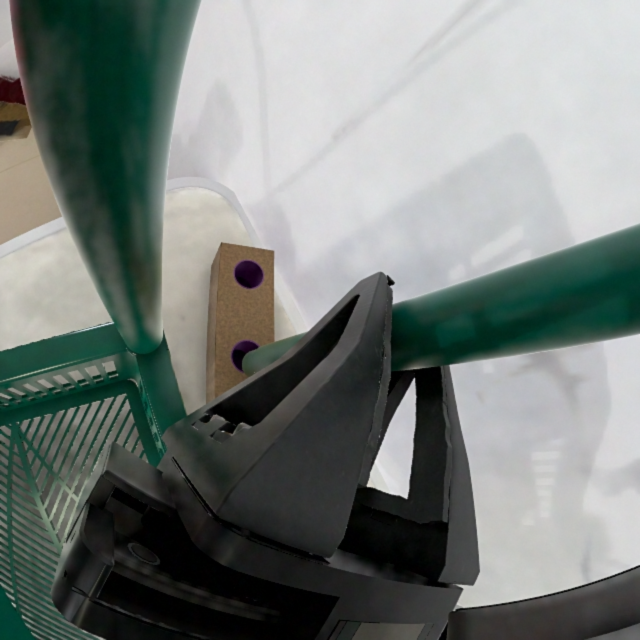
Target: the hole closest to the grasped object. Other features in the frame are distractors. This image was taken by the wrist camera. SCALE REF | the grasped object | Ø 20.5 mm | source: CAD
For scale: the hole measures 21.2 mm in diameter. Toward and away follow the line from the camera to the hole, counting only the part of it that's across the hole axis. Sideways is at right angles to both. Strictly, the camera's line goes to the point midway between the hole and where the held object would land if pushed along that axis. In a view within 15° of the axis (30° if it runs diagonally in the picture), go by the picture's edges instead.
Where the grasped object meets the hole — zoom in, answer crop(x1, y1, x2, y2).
crop(200, 290, 300, 390)
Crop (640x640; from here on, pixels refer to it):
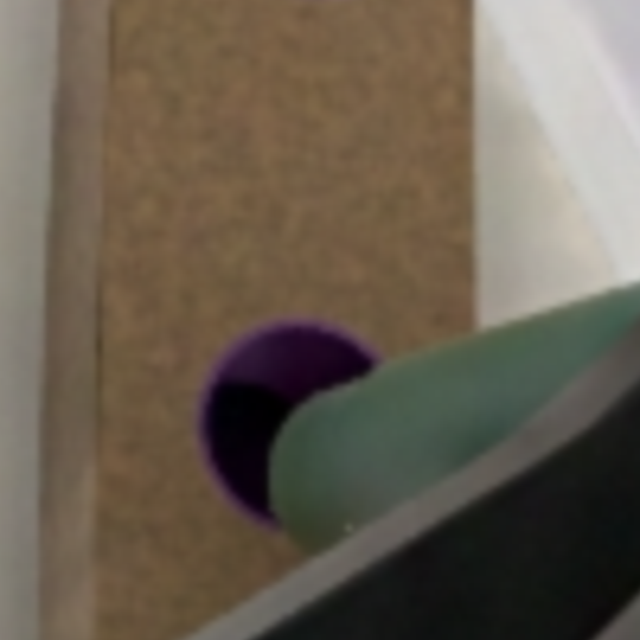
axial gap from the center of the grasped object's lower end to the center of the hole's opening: 1.61 cm
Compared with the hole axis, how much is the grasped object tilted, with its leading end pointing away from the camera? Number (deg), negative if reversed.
-2
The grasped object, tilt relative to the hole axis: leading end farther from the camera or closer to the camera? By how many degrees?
closer, 2°
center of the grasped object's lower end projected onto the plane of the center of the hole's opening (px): [314, 502]
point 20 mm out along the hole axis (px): [358, 392]
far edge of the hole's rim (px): [387, 379]
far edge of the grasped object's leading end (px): [432, 435]
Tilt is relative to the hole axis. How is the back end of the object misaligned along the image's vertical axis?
Tilted down
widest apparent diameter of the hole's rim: 205 px
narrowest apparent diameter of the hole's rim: 191 px
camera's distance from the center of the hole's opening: 22.3 cm
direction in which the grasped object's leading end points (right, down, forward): [-0.53, 0.19, 0.83]
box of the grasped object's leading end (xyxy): [267, 386, 443, 575]
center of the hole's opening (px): [304, 426]
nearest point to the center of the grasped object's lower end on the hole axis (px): [346, 399]
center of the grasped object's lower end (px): [357, 480]
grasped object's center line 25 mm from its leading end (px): [459, 461]
